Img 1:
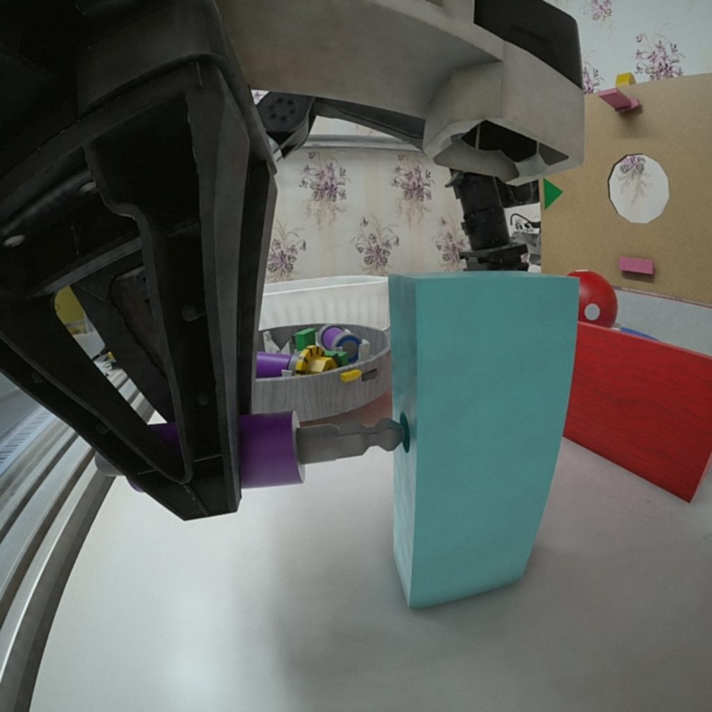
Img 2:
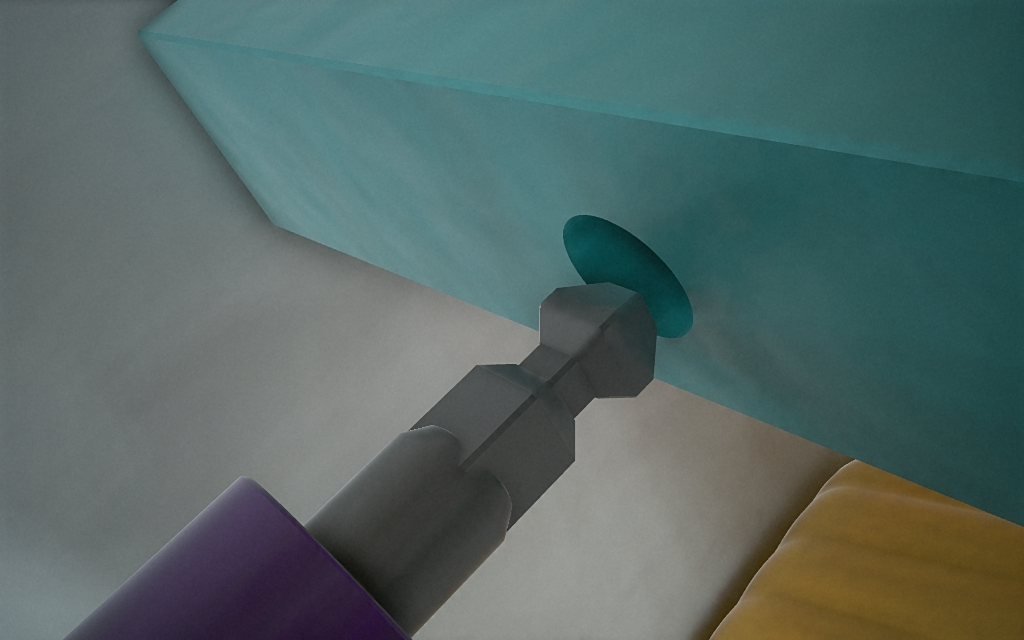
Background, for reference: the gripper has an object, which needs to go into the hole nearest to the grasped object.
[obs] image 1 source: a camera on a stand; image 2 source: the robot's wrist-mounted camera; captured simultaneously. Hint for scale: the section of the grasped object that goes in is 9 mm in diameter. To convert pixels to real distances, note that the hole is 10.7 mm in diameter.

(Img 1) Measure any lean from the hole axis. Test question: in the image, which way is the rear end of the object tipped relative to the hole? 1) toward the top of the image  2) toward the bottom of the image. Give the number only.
2
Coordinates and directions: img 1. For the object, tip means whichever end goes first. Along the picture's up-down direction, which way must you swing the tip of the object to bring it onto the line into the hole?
Downward
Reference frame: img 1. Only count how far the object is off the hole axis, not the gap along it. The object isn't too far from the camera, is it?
No, it isn't.
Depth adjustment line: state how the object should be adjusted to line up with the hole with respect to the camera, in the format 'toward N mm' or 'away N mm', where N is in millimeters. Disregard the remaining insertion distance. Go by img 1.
away 1.5 mm
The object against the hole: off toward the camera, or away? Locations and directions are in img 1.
toward the camera
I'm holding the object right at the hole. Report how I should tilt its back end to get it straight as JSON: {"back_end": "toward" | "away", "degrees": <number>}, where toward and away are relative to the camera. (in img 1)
{"back_end": "toward", "degrees": 2}
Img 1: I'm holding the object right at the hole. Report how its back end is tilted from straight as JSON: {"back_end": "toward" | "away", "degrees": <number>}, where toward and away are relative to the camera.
{"back_end": "away", "degrees": 2}
